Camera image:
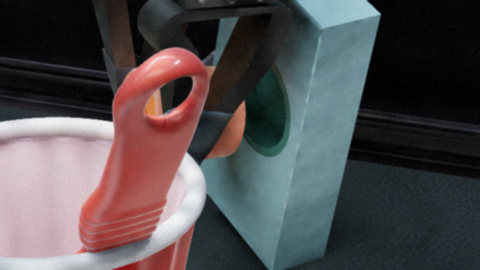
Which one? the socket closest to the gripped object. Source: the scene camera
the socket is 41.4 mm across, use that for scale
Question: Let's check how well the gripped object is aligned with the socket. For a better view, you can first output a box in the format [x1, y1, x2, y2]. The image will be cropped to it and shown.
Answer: [120, 0, 340, 220]
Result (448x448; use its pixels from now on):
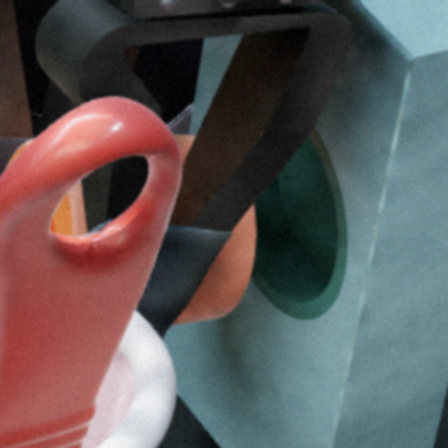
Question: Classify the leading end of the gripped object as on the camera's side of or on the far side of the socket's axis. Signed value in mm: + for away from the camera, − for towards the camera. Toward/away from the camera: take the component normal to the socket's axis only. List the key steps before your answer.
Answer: Leading end at (214, 228), socket at (280, 202)
Gap along the axis ≈ 12.7 mm
Pushed straight in, it lands at (268, 214)
Its miss has a component of 15.3 px away from the camera
Scale that way ≈ 2.42 px/mm
Offset = 15.3 / 2.42 = 6.3 mm
=> 6.3
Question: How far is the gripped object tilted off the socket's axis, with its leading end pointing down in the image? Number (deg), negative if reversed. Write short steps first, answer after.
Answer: Leading end at (214, 228)
30 mm back along its center line: (78, 231)
If it were straight, that would be at (82, 262)
The difference has a component of 30.8 px up in the image
At about 5.13 px/mm, that's 30.8 / 5.13 = 6.0 mm
Its tail end leans asin(6.0 / 30) = 12° that way, so its leading end points down in the image
=> 12
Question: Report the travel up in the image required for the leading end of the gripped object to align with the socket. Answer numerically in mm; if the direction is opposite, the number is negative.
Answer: 1.6
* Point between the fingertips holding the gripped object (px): (86, 314)
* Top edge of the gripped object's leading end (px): (207, 137)
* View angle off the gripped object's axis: 62°
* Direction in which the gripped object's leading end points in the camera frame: [0.88, -0.03, 0.48]
